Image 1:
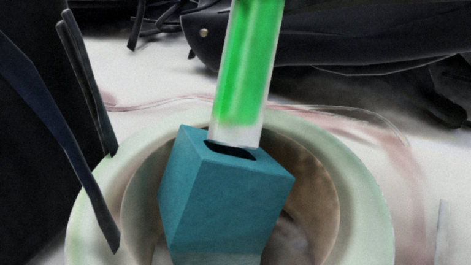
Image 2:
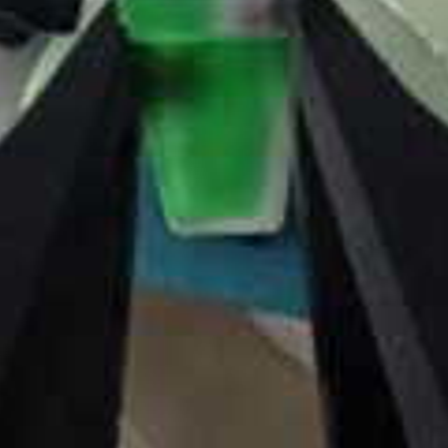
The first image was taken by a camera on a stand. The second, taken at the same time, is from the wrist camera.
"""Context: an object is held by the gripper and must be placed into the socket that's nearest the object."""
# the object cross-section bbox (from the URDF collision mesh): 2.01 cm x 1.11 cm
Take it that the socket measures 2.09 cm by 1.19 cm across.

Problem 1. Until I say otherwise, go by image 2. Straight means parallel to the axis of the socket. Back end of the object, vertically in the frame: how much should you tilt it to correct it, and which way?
16.4°, down
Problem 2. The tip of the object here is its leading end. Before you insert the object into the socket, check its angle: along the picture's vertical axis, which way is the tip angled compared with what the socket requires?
Down
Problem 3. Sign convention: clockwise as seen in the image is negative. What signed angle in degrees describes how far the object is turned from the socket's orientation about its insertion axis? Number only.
11.1
